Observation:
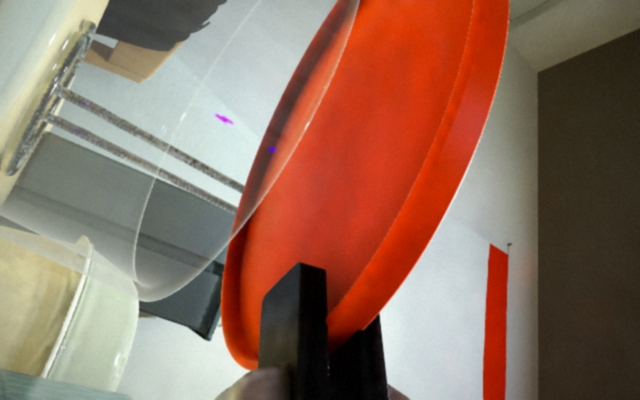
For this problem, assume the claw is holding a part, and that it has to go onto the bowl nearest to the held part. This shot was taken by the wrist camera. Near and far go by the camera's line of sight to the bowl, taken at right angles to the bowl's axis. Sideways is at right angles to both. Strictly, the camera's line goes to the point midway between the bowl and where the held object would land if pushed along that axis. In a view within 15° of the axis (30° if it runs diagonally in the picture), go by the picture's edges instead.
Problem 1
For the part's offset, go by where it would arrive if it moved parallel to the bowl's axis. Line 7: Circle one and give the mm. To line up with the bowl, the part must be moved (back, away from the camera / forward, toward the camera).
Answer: Back, away from the camera, 26.9 mm

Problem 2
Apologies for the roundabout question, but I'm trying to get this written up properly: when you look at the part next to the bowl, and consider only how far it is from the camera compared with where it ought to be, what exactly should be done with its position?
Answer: Move it farther from the camera

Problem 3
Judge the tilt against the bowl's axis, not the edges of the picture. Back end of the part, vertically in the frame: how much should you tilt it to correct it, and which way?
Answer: 6.8°, down

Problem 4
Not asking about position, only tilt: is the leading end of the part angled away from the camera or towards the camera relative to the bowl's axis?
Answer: Away

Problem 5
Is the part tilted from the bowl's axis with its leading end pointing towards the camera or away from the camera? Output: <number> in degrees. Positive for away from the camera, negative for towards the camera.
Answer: 8.2
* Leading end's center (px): (309, 137)
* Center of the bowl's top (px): (226, 111)
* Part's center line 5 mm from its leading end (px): (320, 143)
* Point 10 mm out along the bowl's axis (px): (248, 124)
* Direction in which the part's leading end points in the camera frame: [-0.86, -0.36, -0.36]
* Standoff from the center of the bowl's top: 23.4 mm
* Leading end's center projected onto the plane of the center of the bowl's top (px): (255, 103)
